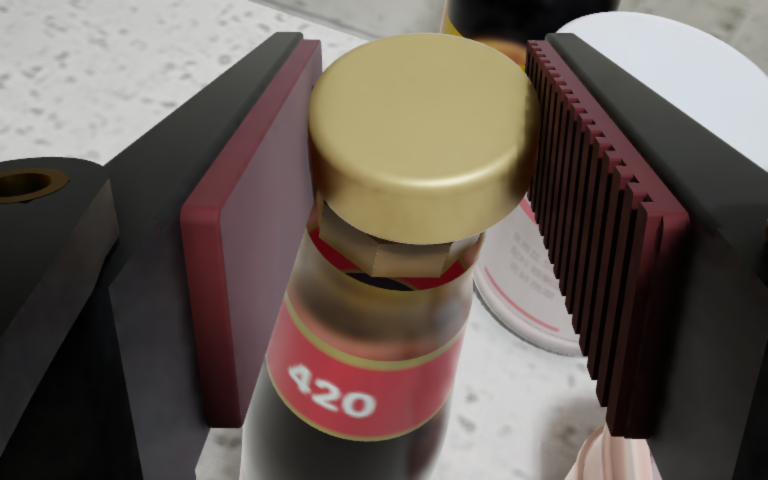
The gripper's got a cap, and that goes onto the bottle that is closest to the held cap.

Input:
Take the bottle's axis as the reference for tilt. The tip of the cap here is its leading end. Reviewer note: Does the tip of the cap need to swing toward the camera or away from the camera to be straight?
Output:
The tip needs to swing 2° toward the camera.
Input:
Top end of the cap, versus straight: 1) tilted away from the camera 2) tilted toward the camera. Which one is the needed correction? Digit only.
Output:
1
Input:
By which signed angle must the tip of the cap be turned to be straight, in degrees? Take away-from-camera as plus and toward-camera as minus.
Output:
-2°
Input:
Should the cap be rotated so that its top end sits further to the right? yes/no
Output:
yes
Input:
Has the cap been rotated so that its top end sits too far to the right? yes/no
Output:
no
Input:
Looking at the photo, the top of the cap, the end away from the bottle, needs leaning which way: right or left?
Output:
right
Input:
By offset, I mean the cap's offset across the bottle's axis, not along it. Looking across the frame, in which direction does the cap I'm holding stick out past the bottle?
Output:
To the right.
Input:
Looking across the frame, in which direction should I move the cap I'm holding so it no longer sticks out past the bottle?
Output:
To the left.
